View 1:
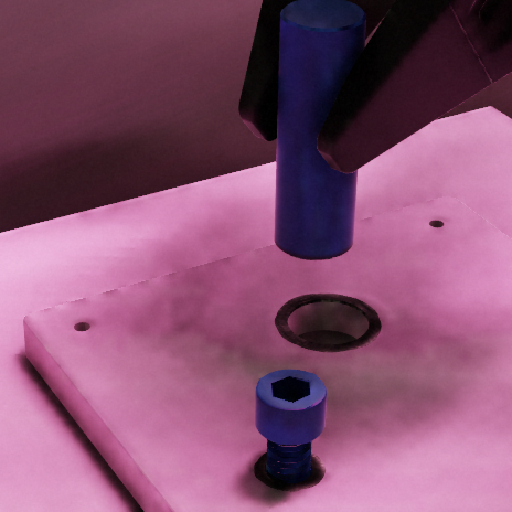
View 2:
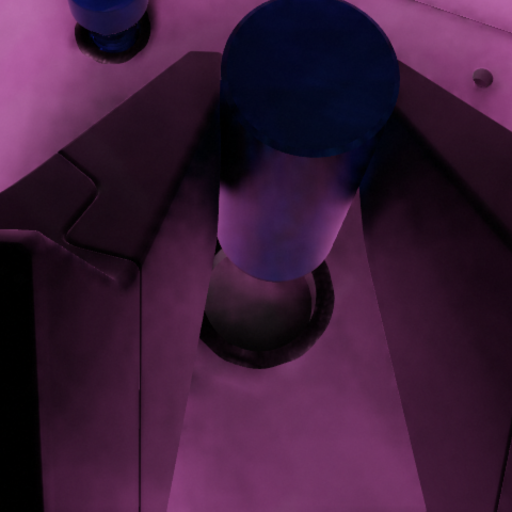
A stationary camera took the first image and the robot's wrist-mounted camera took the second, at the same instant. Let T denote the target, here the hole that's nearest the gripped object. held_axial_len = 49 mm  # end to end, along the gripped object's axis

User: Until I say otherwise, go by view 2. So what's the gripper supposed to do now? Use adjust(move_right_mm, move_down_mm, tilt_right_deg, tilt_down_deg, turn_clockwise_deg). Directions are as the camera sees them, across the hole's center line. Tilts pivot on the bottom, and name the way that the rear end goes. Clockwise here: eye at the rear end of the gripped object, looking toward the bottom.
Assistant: adjust(-1.3, 4.5, 0, -1, 0)
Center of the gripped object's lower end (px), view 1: [313, 241]
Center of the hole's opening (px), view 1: [328, 321]
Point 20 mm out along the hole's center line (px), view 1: [332, 239]
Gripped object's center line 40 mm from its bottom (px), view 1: [321, 59]
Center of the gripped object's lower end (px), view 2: [275, 221]
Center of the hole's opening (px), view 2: [259, 291]
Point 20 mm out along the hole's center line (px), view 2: [265, 257]
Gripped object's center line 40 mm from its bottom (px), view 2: [301, 109]
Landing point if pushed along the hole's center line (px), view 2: [267, 261]
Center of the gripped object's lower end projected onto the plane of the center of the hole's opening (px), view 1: [310, 328]

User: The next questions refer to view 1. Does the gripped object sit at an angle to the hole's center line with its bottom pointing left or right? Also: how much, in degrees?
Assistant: 0°

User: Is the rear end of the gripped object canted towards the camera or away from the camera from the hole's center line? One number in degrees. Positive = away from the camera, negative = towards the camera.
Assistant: 1

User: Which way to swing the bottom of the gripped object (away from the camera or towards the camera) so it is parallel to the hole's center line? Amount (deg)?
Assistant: Away, 1°
